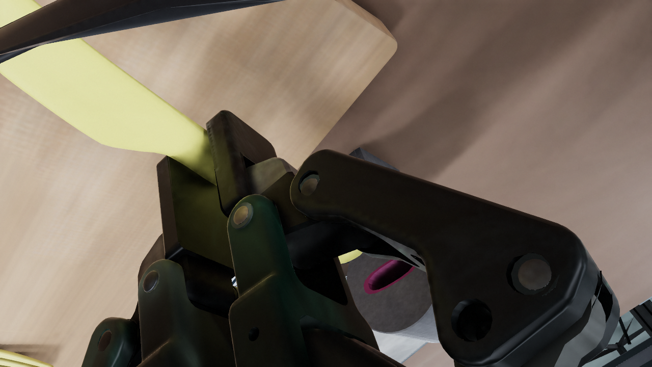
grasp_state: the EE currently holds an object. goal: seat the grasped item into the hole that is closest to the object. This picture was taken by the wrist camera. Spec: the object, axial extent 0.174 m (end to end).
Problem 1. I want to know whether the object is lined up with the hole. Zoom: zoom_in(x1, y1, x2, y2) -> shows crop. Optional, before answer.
zoom_in(330, 180, 460, 310)
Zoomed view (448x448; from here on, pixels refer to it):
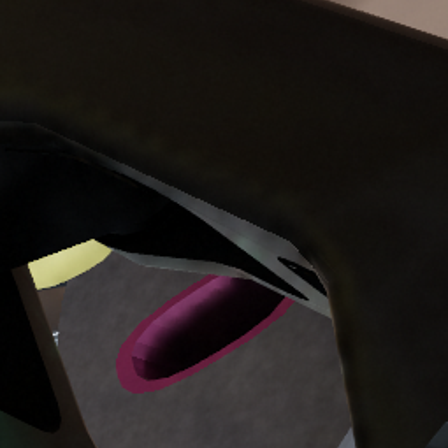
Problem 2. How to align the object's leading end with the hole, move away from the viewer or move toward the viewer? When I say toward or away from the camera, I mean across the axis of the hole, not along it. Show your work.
Leading end at [80, 265], hole at [208, 319]
Gap along the axis ≈ 22.2 mm
Pushed straight in, it lands at [191, 303]
Its miss has a component of 21.2 px away from the viewer
Scale that way ≈ 6.25 px/mm
Offset = 21.2 / 6.25 = 3.4 mm
Answer: Toward
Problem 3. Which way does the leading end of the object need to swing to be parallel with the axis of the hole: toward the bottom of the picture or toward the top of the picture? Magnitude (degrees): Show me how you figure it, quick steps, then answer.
Leading end at [80, 265]
10 mm back along its center line: [36, 234]
If it were straight, that would be at [24, 246]
The difference has a component of 14.9 px toward the top of the picture
At about 8.7 px/mm, that's 14.9 / 8.7 = 1.7 mm
Its rear end leans asin(1.7 / 10) = 10° that way, so its leading end points toward the bottom of the picture
Answer: Up, 10 degrees
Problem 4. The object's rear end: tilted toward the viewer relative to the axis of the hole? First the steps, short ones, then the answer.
Leading end at [80, 265]
10 mm back along its center line: [36, 234]
If it were straight, that would be at [24, 246]
The difference has a component of 5.9 px toward the viewer
At about 6.2 px/mm, that's 5.9 / 6.2 = 1.0 mm
Its rear end leans asin(1.0 / 10) = 6° that way, so its leading end points away from the viewer
Answer: Yes
